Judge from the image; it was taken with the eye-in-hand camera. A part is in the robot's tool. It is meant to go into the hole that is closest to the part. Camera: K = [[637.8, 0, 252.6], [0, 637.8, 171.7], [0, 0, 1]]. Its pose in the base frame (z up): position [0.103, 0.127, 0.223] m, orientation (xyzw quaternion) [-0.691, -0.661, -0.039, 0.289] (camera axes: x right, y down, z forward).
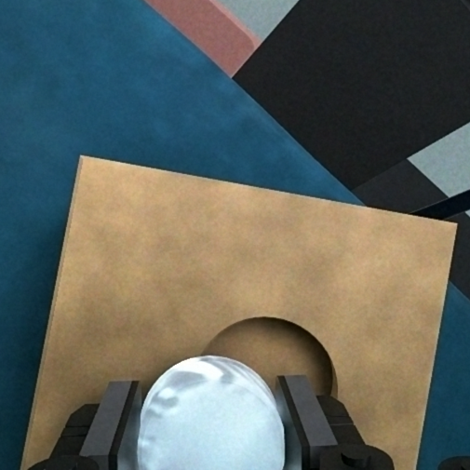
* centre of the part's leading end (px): (209, 424)
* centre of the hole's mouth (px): (264, 389)
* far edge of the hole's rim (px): (260, 463)
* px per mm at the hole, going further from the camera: 3.9
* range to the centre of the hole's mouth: 17.3 cm
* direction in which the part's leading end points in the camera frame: [-0.06, 0.04, 1.00]
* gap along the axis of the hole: 14.8 mm
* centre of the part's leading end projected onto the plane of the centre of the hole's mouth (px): (213, 403)
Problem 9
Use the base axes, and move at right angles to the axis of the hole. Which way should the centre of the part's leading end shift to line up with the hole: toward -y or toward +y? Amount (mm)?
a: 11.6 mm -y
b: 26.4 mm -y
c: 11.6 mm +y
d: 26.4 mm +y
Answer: c
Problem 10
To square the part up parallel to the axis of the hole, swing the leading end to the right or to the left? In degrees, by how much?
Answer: 3.6° right
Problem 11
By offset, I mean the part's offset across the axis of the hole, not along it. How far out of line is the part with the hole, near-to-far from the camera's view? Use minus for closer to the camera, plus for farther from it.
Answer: +4.3 mm
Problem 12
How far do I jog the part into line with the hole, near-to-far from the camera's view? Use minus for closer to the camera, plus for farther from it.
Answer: -4.3 mm
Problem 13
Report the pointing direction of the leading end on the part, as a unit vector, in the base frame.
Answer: [-0.30, 0.39, -0.87]
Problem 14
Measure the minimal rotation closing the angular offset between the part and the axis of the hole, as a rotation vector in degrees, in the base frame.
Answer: [3, 0, -1]
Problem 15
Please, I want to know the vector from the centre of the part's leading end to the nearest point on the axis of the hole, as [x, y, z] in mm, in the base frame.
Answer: [-1.6, 11.6, 6.8]
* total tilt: 3.7°
